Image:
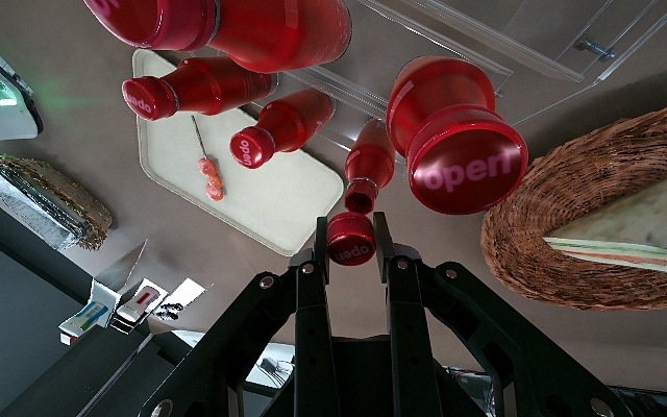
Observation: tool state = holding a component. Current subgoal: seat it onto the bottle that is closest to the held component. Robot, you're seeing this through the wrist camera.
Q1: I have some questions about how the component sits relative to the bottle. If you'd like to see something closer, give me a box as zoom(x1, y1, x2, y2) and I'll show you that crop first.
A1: zoom(300, 160, 410, 270)
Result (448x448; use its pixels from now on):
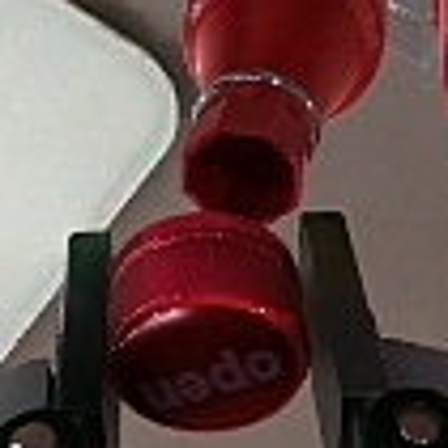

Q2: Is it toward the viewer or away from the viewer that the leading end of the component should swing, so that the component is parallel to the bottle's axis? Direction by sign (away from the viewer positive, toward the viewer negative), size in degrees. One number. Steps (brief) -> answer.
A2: Leading end at (202, 288)
10 mm back along its center line: (205, 334)
If it were straight, that would be at (189, 333)
The difference has a component of 2.8 px toward the viewer
At about 4.89 px/mm, that's 2.8 / 4.89 = 0.6 mm
Its tail end leans asin(0.6 / 10) = 3° that way, so its leading end points away from the viewer
So: -3

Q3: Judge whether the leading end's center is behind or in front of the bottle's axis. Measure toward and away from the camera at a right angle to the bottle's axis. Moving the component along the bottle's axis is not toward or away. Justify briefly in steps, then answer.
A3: Leading end at (202, 288), bottle at (240, 179)
Gap along the axis ≈ 36.1 mm
Pushed straight on, it lands at (240, 160)
Its miss has a component of 17.8 px toward the viewer
Scale that way ≈ 4.41 px/mm
Offset = 17.8 / 4.41 = 4.0 mm
So: In front
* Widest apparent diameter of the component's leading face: 193 px
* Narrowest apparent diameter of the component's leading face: 144 px
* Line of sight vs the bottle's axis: 35°
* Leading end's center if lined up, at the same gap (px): (203, 308)
